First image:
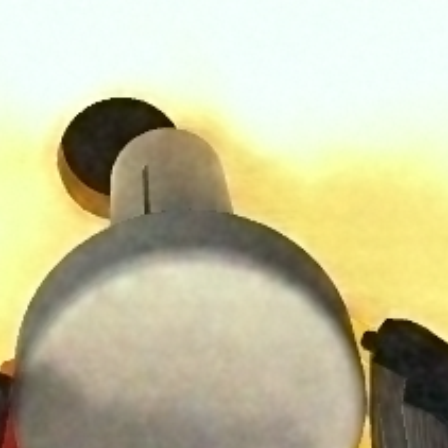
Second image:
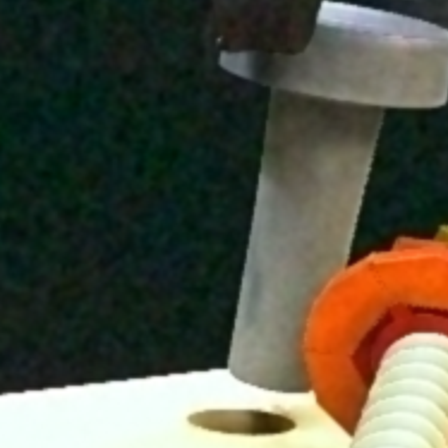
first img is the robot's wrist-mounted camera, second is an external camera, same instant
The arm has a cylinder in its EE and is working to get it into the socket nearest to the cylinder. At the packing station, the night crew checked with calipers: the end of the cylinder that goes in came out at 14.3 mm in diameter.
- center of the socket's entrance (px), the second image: x=241, y=421
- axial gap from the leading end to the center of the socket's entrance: 6 mm
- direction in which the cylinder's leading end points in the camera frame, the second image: [-0.14, 0.95, 0.29]
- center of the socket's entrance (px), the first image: x=121, y=159
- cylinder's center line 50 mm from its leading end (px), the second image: x=338, y=49
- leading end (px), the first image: x=167, y=179
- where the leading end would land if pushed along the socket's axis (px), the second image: x=270, y=417
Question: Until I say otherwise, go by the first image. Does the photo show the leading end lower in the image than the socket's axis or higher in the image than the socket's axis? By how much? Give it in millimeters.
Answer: lower, 1 mm
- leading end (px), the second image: x=273, y=378
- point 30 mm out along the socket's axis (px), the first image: x=121, y=226
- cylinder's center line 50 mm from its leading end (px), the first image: x=188, y=390
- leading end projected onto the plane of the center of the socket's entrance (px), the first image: x=166, y=167
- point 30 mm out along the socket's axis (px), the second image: x=253, y=222
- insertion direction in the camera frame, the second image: [-0.04, 0.98, 0.20]
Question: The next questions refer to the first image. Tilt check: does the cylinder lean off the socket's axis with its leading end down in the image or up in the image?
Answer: up
